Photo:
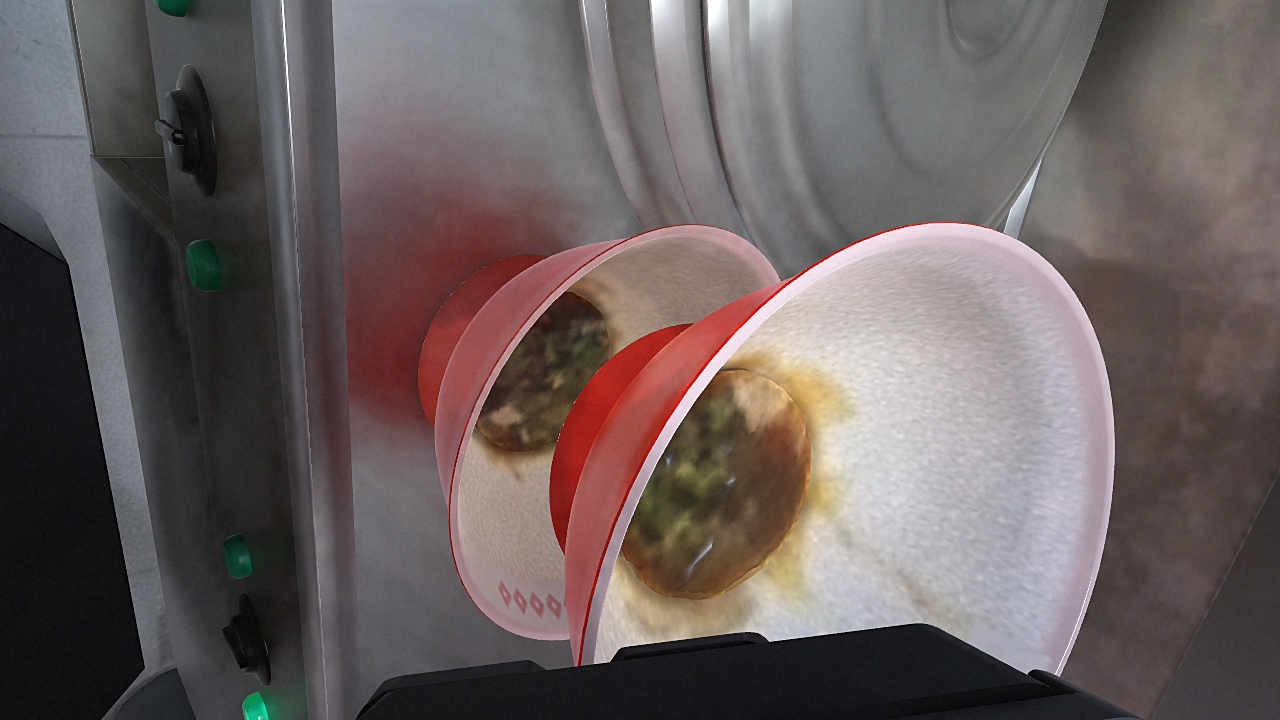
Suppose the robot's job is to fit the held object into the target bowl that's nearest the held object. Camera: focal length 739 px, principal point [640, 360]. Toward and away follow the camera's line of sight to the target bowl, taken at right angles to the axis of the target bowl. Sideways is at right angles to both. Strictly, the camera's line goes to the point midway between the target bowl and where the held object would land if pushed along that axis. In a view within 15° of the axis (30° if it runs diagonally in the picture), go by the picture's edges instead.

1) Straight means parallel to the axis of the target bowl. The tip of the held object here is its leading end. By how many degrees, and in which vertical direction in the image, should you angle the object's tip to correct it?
2.3° up

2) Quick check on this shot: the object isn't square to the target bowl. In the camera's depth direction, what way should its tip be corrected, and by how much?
Toward the camera, 16.4°

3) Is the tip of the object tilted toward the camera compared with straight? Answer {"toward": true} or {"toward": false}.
{"toward": false}

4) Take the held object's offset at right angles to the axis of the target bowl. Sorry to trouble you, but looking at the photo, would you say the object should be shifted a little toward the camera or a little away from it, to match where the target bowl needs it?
away
